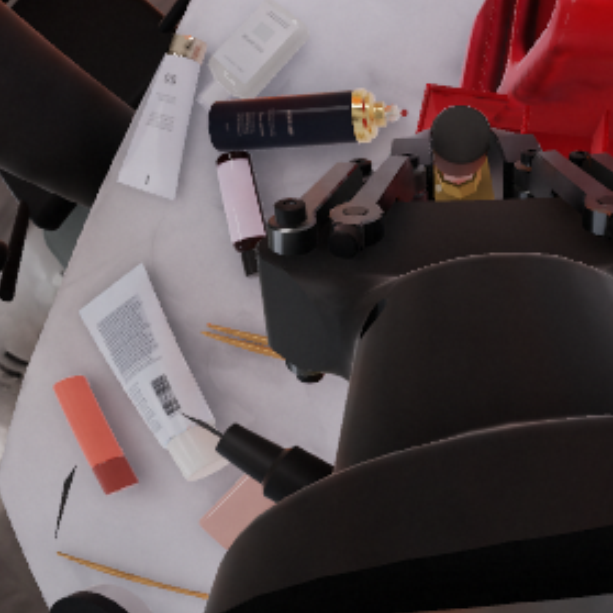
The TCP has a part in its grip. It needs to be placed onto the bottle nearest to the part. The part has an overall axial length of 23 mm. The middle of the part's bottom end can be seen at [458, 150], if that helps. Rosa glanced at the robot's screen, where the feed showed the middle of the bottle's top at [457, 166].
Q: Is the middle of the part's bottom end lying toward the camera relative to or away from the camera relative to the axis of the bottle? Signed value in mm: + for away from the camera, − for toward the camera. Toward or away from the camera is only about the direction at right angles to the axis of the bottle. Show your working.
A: Leading end at [458, 150], bottle at [457, 166]
Gap along the axis ≈ 4.5 mm
Pushed straight on, it lands at [459, 153]
Its miss has a component of 12.5 px away from the camera
Scale that way ≈ 2.45 px/mm
Offset = 12.5 / 2.45 = 5.1 mm
So: 5.1
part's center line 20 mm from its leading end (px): [460, 136]
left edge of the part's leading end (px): [430, 154]
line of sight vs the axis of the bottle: 15°
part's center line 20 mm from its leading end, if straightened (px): [456, 134]
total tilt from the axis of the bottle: 5°
